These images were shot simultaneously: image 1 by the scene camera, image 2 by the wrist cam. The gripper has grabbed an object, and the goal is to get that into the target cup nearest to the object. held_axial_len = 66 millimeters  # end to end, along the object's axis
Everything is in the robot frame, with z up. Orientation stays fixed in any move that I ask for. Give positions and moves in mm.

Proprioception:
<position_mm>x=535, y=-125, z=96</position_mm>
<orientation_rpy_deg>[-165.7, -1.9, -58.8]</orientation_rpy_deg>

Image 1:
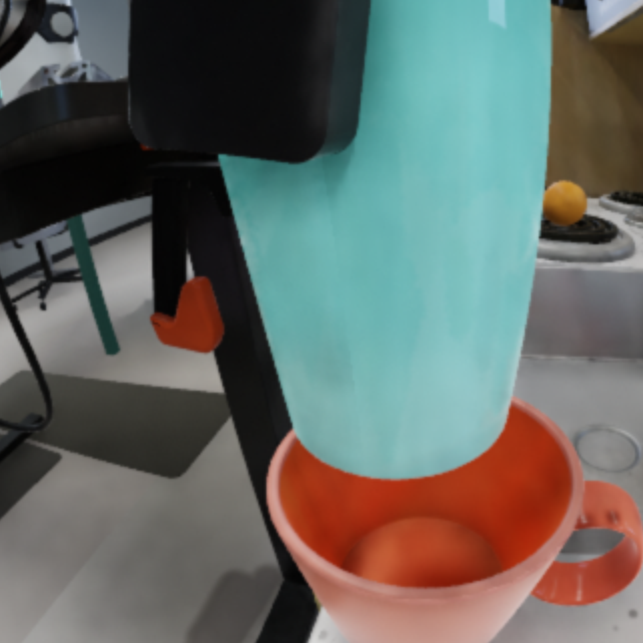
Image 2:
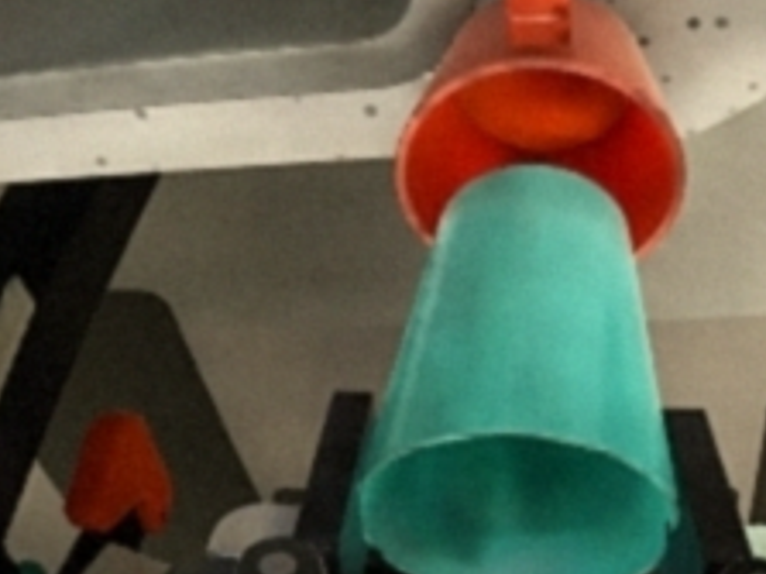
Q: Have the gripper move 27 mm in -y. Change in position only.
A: x=0, y=-27, z=0

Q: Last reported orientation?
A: [-165.7, -1.9, -58.8]

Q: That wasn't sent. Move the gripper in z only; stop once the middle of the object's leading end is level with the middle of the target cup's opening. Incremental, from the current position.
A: x=0, y=0, z=-10
